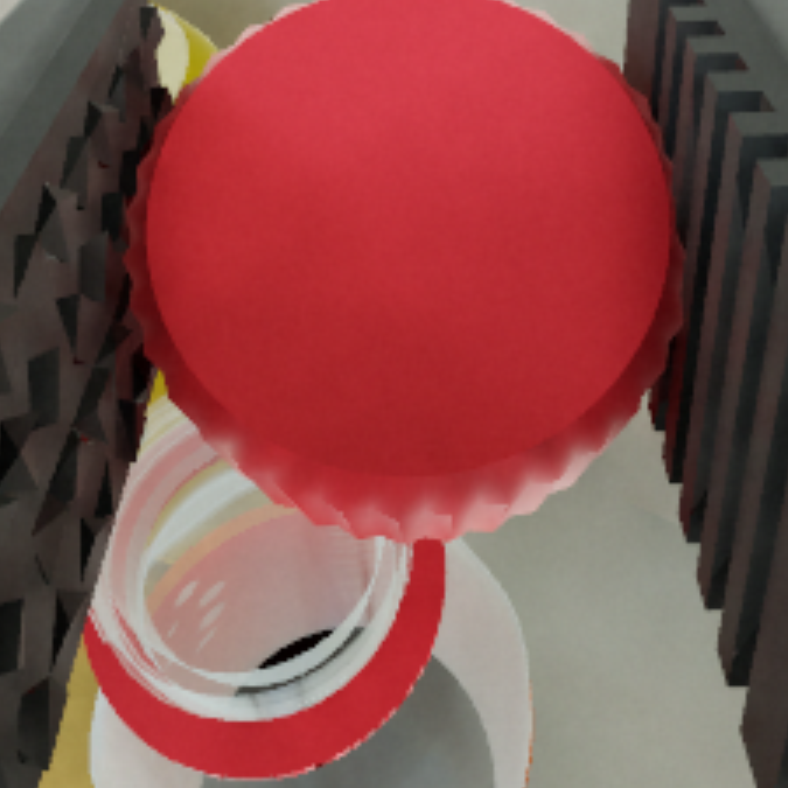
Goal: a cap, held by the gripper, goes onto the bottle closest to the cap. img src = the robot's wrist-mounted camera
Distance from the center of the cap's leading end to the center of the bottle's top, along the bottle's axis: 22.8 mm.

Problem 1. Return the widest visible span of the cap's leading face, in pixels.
468 px

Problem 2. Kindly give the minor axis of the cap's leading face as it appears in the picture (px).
452 px

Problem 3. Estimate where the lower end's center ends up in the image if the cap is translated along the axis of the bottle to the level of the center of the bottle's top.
(412, 431)

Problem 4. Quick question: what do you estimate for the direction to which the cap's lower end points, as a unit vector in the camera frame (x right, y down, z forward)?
[0.01, 0.44, 0.90]

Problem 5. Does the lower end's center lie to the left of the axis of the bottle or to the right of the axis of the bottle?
Right

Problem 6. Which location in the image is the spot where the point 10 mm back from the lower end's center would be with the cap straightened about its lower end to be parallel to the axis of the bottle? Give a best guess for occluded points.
(411, 215)

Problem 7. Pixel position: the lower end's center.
(411, 297)

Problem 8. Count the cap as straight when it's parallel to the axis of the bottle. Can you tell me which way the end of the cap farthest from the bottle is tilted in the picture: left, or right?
Left

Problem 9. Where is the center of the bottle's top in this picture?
(244, 516)

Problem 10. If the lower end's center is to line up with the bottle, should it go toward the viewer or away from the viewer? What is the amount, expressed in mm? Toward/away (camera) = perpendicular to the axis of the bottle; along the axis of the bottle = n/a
Toward, 3.9 mm

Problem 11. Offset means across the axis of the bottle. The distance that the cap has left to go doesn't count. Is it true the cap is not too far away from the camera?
No

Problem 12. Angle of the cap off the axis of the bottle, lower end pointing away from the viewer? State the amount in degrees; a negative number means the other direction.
11

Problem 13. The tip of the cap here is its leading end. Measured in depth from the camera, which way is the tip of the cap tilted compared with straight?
Away from the camera
